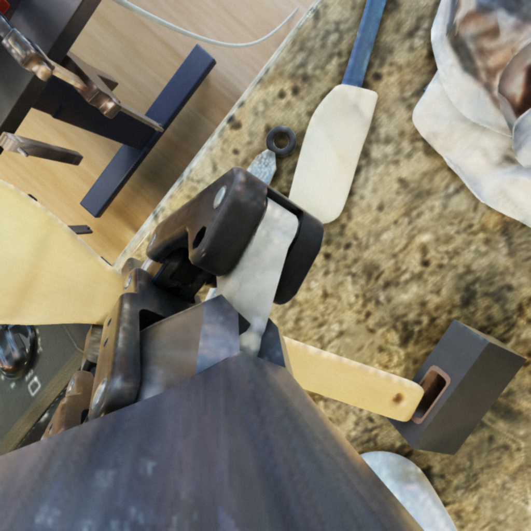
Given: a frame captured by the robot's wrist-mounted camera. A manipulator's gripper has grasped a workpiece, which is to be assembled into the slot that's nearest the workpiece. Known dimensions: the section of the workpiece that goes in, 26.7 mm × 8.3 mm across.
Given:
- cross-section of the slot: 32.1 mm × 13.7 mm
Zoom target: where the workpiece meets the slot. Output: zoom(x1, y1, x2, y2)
zoom(290, 290, 500, 500)
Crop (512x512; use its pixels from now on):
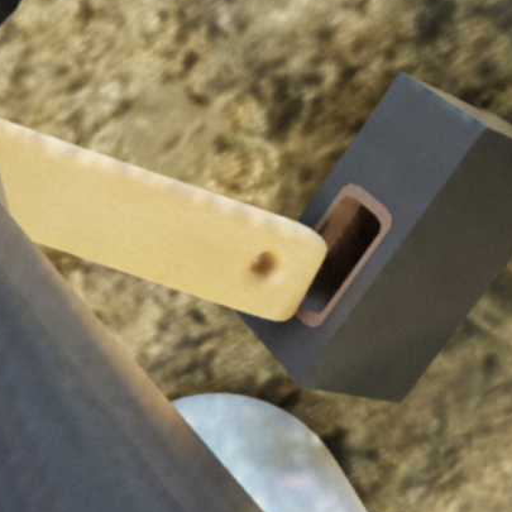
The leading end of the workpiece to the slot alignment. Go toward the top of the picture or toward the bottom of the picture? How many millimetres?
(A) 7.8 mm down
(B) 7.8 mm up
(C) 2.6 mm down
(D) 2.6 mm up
B
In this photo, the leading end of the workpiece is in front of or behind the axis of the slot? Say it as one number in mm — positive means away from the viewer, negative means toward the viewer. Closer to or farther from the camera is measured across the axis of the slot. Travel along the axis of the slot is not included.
6.0
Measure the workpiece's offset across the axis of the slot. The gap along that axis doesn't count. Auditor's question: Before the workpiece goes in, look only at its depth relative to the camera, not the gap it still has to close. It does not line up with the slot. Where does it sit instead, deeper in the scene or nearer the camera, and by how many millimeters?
Deeper in the scene, 6.0 mm
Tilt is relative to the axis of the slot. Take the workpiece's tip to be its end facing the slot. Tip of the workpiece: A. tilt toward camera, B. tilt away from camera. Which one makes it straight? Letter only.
B
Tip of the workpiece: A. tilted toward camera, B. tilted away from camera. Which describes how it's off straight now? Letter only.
A
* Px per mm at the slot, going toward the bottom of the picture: 3.8
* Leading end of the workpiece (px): (302, 277)
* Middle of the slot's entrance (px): (331, 254)
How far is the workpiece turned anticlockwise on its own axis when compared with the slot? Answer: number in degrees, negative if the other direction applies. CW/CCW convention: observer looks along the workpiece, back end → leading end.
7
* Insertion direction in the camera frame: [0.81, 0.34, 0.47]
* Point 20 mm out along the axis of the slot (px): (285, 241)
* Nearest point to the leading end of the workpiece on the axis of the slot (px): (326, 253)
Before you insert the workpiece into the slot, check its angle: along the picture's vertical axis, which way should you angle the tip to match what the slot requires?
Up
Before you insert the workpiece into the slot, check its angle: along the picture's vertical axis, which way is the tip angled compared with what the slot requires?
Down
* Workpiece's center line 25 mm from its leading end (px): (236, 254)
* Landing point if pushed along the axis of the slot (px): (307, 278)
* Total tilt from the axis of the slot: 7 deg
